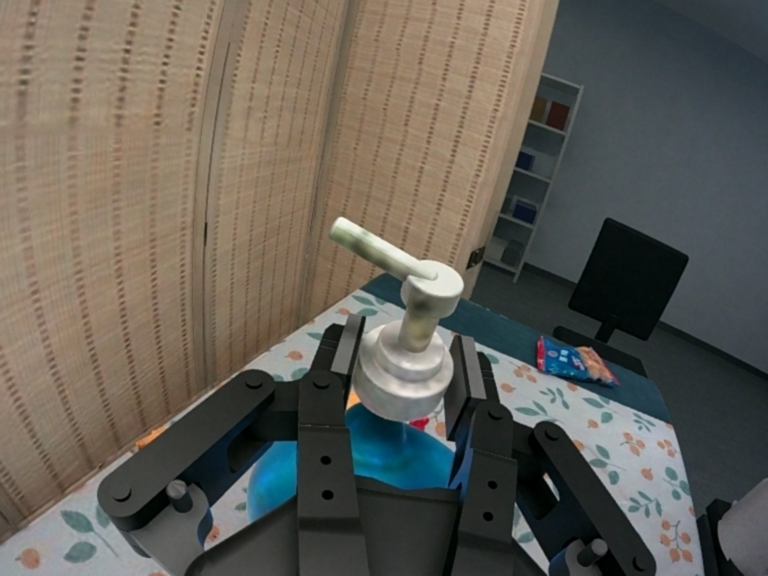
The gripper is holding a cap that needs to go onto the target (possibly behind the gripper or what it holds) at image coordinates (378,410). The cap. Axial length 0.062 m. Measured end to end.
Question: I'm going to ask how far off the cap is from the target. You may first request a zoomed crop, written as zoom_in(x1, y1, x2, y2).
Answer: zoom_in(250, 300, 450, 500)
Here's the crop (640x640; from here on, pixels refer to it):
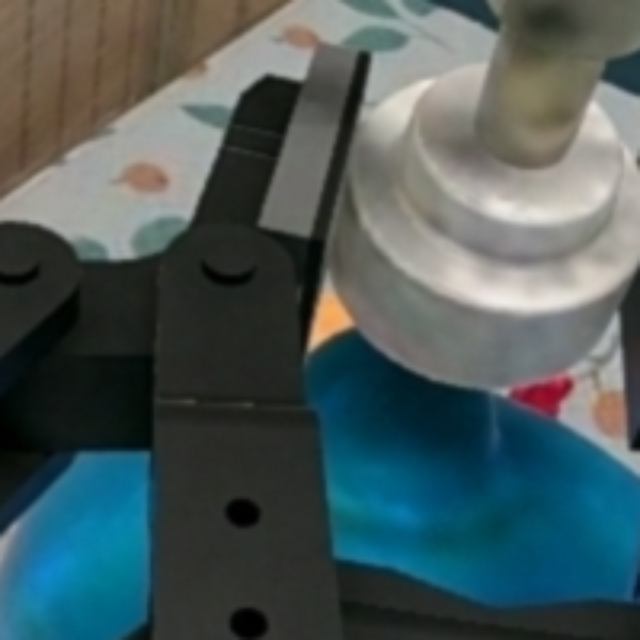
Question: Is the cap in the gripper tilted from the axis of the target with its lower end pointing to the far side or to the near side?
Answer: Far side
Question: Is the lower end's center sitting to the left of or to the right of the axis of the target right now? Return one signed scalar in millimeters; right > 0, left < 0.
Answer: 4
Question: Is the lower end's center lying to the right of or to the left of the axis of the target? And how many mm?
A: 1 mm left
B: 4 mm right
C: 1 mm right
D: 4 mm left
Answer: B
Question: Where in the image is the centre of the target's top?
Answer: (411, 354)
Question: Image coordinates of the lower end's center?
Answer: (472, 267)
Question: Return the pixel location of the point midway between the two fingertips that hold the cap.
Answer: (498, 170)
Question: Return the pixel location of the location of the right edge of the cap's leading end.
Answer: (611, 314)
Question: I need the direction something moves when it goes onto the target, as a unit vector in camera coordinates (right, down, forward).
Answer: [-0.24, 0.87, 0.44]
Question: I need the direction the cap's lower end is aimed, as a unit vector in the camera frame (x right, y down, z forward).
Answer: [-0.20, 0.77, 0.61]
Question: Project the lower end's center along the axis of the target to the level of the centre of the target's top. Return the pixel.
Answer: (438, 362)
